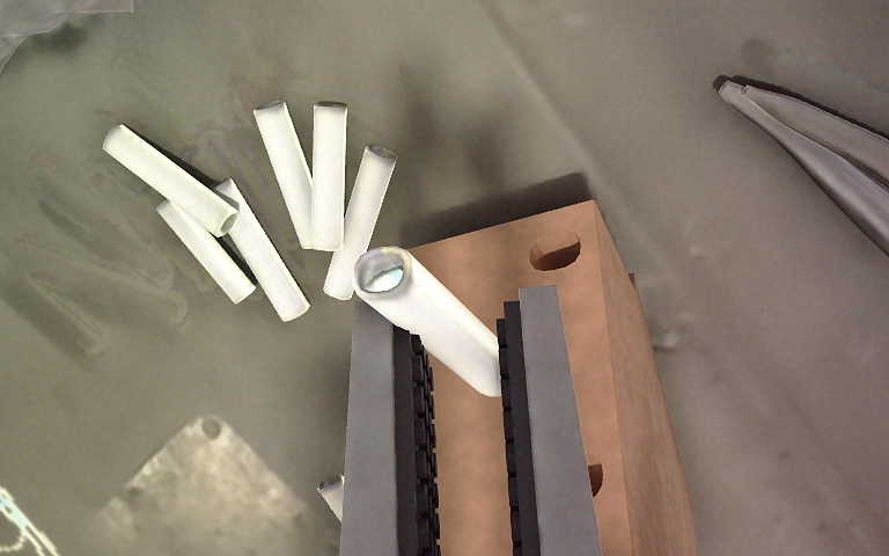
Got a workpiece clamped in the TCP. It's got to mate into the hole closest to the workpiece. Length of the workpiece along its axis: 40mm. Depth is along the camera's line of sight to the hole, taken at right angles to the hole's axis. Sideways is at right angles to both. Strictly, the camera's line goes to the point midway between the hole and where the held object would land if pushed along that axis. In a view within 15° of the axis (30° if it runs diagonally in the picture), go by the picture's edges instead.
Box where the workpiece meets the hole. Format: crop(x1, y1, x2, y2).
crop(380, 116, 820, 556)
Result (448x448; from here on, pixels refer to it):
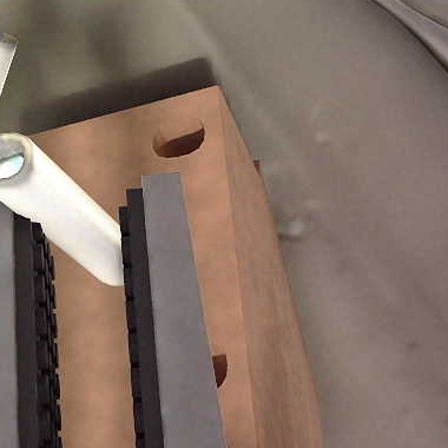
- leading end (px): (122, 265)
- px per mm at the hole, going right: 5.9
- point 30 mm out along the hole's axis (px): (136, 278)
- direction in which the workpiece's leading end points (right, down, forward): [0.37, 0.37, 0.85]
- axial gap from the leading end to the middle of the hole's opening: 39.5 mm
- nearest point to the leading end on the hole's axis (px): (114, 244)
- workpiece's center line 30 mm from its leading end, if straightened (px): (36, 136)
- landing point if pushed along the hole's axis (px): (204, 387)
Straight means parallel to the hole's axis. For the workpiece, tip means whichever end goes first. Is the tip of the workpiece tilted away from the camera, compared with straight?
Yes
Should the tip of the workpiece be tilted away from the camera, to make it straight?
No
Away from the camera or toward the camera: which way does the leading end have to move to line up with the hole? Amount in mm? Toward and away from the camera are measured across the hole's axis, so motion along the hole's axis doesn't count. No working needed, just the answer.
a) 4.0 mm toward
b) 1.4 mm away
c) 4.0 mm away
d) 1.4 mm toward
c
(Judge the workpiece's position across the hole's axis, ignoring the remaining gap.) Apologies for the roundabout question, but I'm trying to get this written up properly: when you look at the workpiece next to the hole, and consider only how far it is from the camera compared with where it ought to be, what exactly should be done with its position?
Move it farther from the camera
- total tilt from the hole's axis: 14.7 deg
